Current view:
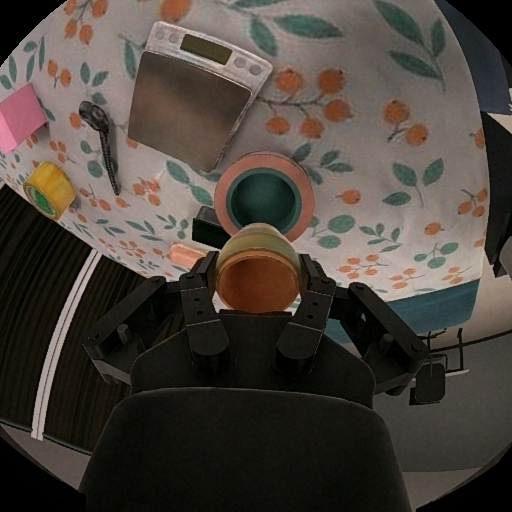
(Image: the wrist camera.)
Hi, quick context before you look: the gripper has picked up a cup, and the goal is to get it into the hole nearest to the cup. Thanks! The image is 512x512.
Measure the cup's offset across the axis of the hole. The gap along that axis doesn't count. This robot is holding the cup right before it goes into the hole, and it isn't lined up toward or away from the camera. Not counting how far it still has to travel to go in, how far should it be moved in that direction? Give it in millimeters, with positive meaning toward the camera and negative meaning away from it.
+24 mm

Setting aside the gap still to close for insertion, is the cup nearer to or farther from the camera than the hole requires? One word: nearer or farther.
farther

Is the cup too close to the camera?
No.

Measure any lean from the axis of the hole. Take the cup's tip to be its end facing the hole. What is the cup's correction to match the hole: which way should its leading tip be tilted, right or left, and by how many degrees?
Right, 5.3 degrees

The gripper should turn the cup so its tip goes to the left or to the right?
So the tip goes to the right.
